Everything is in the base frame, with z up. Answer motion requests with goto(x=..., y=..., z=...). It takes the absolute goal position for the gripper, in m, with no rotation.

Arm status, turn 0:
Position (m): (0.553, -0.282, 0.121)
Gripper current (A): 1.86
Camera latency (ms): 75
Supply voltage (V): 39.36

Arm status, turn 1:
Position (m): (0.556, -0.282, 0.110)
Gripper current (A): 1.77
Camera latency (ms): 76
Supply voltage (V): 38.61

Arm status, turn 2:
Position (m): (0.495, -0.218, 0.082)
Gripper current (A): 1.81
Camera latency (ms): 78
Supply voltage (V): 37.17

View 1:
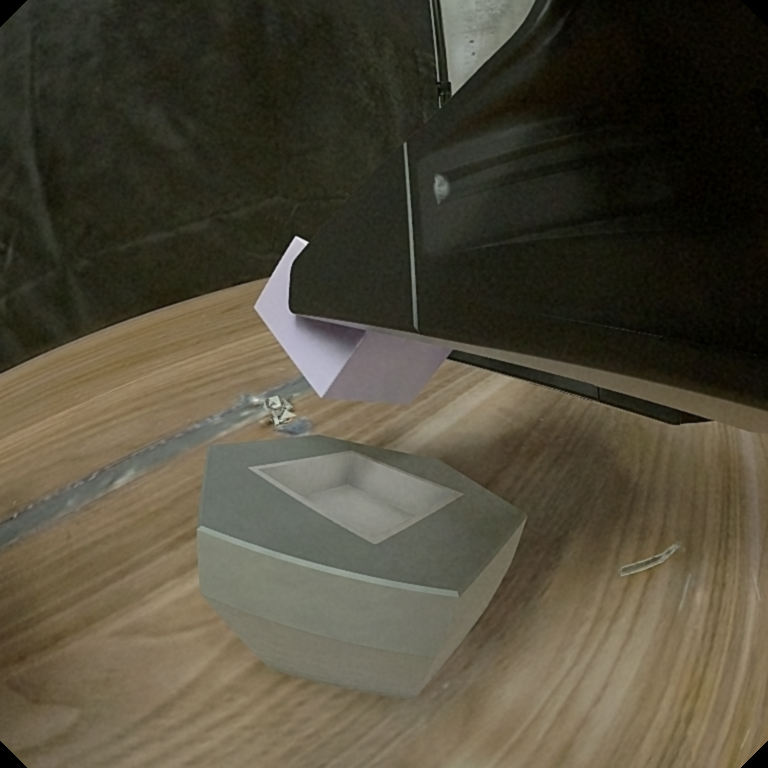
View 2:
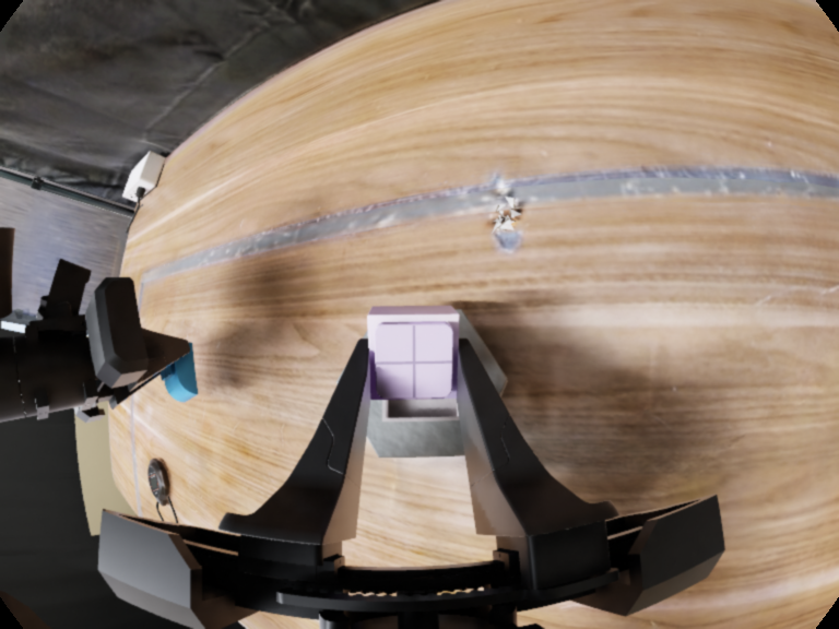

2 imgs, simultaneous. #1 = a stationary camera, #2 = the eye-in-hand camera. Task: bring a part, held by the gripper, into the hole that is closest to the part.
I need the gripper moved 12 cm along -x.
goto(x=0.375, y=-0.218, z=0.082)
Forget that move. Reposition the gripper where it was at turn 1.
goto(x=0.556, y=-0.282, z=0.110)
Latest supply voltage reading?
37.17 V
